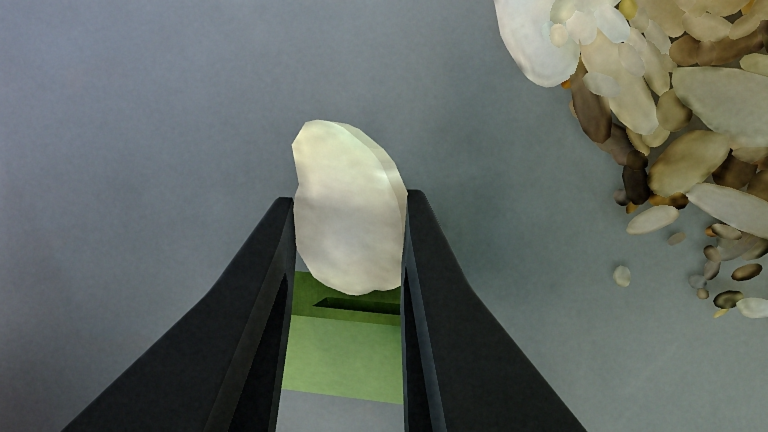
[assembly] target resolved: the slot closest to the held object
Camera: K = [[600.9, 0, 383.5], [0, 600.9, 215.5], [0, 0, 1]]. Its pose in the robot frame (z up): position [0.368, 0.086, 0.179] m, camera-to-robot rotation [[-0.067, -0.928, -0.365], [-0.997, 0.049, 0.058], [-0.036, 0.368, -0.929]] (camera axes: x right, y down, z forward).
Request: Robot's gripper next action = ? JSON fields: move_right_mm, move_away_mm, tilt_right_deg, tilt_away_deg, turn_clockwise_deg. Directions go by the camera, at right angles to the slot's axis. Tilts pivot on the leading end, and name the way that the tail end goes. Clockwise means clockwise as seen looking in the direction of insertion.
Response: {"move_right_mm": 1.6, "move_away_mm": -2.9, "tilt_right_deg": 0, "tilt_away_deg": 1, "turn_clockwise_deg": 0}
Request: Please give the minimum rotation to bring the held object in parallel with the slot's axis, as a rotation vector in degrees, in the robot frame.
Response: [0, 1, 0]
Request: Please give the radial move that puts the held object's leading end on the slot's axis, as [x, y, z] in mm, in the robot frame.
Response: [-1.0, -2.0, 2.5]
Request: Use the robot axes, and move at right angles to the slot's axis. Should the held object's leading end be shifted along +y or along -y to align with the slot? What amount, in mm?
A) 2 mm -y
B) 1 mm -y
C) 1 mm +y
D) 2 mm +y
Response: A
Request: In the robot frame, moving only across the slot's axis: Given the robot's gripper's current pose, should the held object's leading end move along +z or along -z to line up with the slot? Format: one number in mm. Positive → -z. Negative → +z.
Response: -2
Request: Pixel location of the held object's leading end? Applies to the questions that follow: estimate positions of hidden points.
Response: [360, 293]
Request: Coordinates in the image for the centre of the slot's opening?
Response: [369, 306]
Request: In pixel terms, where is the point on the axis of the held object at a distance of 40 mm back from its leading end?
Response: [339, 155]
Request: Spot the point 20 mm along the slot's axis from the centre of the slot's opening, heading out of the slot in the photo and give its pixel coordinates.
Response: [360, 245]
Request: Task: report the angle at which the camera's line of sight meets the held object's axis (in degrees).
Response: 39°
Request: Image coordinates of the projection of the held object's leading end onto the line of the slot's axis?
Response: [369, 301]
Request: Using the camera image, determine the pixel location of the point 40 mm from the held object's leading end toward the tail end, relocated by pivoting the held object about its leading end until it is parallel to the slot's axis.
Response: [338, 152]
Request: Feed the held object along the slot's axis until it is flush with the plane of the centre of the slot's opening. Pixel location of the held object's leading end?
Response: [361, 297]
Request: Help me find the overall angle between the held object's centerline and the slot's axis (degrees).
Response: 1°
